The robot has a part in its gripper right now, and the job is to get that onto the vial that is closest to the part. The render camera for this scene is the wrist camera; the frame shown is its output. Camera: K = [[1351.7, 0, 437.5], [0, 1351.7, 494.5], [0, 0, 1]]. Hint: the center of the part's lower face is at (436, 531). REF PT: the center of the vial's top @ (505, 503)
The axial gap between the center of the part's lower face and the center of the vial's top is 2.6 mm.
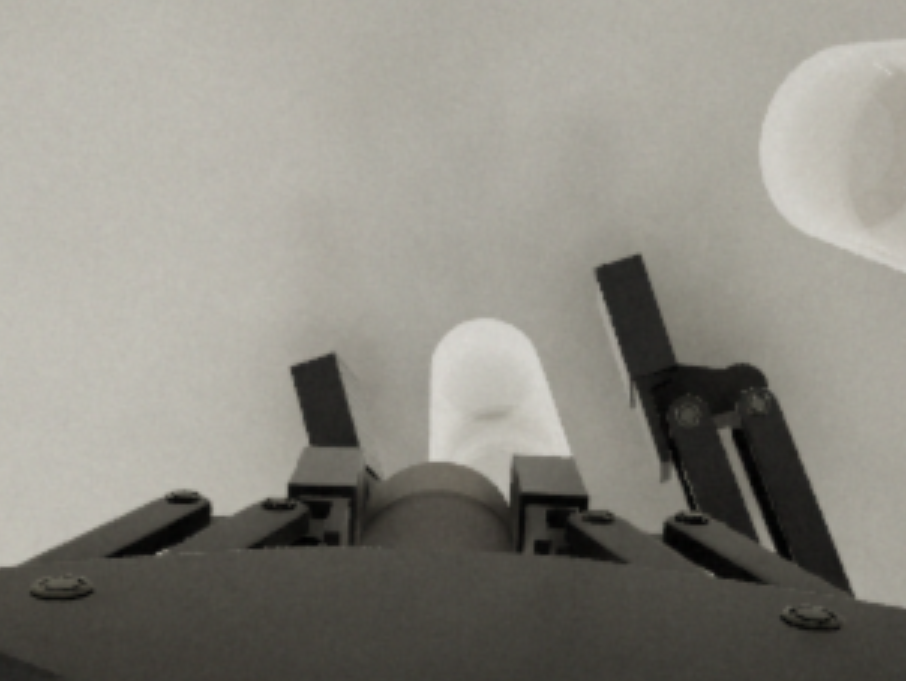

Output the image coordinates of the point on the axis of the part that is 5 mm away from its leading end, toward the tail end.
(436, 546)
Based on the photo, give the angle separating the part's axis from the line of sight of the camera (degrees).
22.5
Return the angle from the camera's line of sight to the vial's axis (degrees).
18.1
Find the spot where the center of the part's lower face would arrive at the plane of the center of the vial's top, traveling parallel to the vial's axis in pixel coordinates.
(436, 525)
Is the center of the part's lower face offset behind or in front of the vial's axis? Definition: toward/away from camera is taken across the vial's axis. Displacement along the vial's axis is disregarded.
Behind
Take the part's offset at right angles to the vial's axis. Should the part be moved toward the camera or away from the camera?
toward the camera
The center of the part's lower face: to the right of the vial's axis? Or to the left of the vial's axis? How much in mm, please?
9.3 mm left
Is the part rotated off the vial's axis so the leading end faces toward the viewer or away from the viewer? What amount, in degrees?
3.4 degrees toward
